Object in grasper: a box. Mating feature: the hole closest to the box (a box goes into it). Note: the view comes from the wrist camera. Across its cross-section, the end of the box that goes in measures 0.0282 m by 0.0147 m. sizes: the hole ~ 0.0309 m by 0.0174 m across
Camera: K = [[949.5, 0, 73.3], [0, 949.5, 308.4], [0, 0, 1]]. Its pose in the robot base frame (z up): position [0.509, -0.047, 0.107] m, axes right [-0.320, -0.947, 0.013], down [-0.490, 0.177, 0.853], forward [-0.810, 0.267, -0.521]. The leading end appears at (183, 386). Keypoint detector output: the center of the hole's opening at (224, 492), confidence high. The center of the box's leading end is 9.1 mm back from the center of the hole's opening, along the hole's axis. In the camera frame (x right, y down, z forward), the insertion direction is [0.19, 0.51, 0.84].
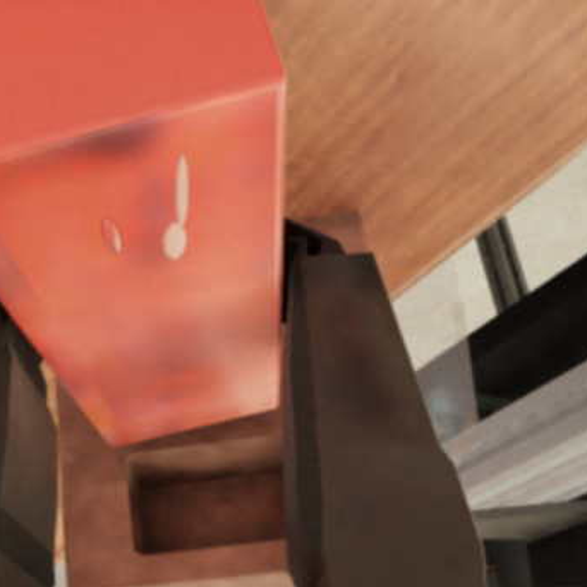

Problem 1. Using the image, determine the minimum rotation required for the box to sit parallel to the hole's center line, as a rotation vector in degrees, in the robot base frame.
[2, 11, 1]
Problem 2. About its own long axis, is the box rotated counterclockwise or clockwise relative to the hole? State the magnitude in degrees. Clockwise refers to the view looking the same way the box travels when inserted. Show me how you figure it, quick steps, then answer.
Across its leading end, its midline runs from (100, 406) to (268, 366)
Matched to the hole, that would run from (98, 398) to (270, 375)
So it's rolled about 6° counterclockwise
Final answer: 6 degrees counterclockwise
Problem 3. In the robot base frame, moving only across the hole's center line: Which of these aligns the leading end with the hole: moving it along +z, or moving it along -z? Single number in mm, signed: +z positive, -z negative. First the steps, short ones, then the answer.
Move right ≈ 3.3 mm, along [-0.14, -0.99, -0.09]
Move farther from the camera ≈ -15.2 mm, along [0.01, 0.09, -1.00]
z: 3.3 × -0.09 + -15.2 × -1.0 = 14.9 mm
Final answer: 14.9
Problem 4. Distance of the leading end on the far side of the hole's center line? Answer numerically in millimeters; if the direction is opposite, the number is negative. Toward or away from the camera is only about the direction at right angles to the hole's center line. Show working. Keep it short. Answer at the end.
Leading end at (183, 386), hole at (224, 492)
Gap along the axis ≈ 9.1 mm
Pushed straight in, it lands at (188, 410)
Its miss has a component of 86.5 px farther from the camera
Scale that way ≈ 5.67 px/mm
Offset = 86.5 / 5.67 = 15.3 mm
Final answer: 15.3
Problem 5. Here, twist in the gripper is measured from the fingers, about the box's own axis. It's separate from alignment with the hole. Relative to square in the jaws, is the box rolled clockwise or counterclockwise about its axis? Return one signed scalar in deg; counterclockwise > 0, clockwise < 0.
9
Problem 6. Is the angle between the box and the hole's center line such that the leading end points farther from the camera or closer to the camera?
farther
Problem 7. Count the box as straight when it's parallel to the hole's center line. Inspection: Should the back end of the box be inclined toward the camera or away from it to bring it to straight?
The back end should be inclined 11° away from the camera.
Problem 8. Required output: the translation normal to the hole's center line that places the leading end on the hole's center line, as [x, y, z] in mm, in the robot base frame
[-0.6, -4.6, 14.9]
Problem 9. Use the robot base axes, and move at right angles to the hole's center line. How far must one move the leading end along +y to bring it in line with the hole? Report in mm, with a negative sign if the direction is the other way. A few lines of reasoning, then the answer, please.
Move right ≈ 3.3 mm, along [-0.14, -0.99, -0.09]
Move farther from the camera ≈ -15.2 mm, along [0.01, 0.09, -1.00]
y: 3.3 × -0.99 + -15.2 × 0.09 = -4.6 mm
Final answer: -4.6
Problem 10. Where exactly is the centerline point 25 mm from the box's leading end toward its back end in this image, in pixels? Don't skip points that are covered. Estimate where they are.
(173, 339)
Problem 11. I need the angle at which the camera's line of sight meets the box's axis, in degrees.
15
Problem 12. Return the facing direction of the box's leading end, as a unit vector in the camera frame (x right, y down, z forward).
[0.16, 0.33, 0.93]
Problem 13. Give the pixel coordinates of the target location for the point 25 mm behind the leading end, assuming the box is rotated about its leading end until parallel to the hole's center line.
(167, 307)
